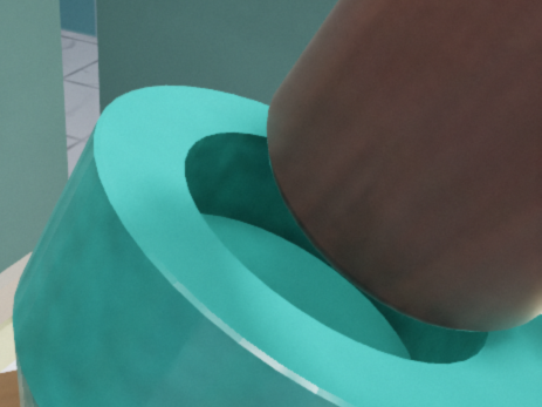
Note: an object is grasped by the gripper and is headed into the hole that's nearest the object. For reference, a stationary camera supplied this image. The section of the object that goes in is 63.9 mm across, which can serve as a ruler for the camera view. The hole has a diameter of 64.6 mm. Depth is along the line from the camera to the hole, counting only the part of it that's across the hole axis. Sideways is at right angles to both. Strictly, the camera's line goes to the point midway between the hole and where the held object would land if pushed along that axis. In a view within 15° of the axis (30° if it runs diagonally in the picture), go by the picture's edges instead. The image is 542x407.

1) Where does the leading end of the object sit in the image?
(407, 194)
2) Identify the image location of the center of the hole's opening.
(338, 235)
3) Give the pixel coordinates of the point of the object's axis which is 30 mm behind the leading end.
(508, 86)
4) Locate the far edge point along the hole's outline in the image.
(375, 187)
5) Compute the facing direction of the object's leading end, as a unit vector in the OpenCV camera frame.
[-0.39, 0.59, 0.71]
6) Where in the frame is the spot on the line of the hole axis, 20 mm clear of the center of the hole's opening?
(397, 150)
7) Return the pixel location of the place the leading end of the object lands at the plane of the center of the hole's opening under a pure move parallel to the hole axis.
(378, 235)
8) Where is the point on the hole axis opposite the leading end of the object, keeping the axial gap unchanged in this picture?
(368, 192)
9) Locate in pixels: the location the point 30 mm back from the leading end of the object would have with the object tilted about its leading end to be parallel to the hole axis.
(503, 61)
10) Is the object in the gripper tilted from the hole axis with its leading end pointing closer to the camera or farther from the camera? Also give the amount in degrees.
farther, 16°
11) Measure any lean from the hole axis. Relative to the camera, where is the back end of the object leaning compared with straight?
Toward the camera
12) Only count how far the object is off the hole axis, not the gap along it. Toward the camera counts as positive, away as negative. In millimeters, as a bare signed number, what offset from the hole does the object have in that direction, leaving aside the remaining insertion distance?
-11.2
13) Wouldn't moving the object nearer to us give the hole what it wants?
Yes
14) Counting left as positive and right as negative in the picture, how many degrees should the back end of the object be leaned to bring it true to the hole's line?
6°
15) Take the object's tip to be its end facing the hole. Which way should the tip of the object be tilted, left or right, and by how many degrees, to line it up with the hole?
Right, 6 degrees
